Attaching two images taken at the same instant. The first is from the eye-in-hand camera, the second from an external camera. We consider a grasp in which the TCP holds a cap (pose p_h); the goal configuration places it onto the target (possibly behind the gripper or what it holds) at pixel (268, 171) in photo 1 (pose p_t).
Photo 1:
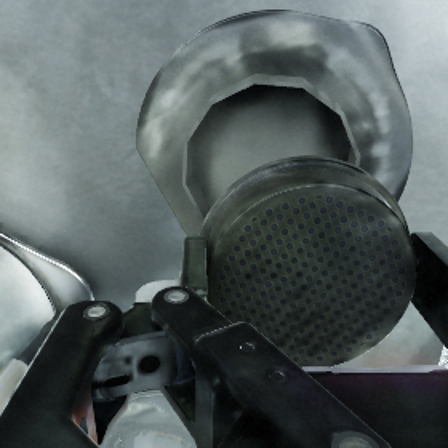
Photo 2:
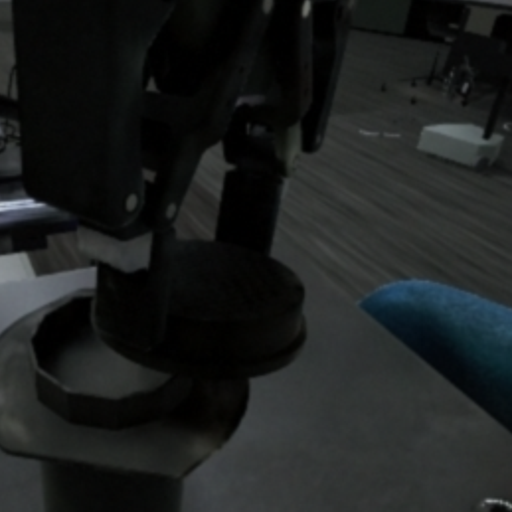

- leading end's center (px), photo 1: (300, 259)
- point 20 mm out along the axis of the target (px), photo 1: (267, 190)
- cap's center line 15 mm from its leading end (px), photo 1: (309, 279)
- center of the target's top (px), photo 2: (112, 338)
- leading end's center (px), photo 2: (196, 320)
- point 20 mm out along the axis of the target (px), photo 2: (112, 293)
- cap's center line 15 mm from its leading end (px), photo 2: (201, 281)
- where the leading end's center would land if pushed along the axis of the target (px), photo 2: (193, 350)
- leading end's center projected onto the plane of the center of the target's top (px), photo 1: (299, 242)

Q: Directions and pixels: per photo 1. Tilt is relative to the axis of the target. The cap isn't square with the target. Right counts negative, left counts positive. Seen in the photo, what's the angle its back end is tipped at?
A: -8°

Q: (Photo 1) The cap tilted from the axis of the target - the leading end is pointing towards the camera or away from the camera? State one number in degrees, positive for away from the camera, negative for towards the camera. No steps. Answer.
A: 1

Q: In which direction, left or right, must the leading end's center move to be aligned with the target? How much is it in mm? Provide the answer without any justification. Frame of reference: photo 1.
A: left, 10.2 mm

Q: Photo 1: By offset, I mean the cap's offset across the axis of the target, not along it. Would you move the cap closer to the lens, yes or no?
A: Yes

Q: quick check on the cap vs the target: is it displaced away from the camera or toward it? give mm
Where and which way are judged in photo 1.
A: away from the camera, 28.6 mm
